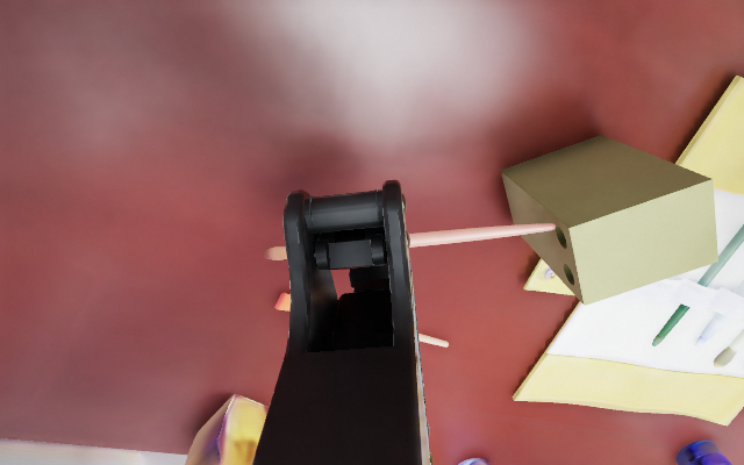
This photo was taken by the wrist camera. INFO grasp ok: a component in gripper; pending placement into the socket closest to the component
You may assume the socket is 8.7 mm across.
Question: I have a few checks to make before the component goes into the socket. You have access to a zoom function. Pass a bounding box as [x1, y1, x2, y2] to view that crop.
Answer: [480, 160, 620, 300]
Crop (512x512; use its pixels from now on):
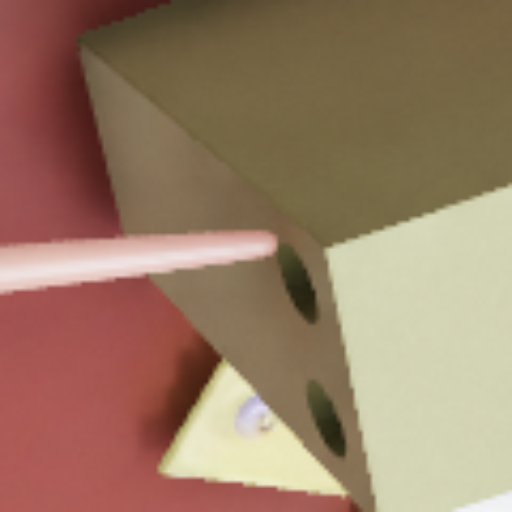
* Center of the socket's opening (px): (297, 282)
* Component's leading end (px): (273, 242)
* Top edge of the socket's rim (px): (281, 240)
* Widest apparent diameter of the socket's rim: 88 px
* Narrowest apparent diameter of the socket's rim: 26 px
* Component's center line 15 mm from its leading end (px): (119, 257)
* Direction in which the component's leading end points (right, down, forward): [0.99, -0.10, -0.09]
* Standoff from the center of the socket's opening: 1 mm
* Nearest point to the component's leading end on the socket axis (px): (283, 287)
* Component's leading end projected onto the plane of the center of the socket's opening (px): (287, 237)
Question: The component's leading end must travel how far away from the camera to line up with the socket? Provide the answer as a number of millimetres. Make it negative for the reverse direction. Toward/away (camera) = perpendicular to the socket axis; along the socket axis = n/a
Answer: +2
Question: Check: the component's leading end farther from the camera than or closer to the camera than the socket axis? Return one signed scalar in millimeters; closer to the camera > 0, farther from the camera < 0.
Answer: +2
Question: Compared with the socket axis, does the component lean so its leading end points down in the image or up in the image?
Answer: Down
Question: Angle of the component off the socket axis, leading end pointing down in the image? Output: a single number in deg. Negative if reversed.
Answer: +14
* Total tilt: 14°
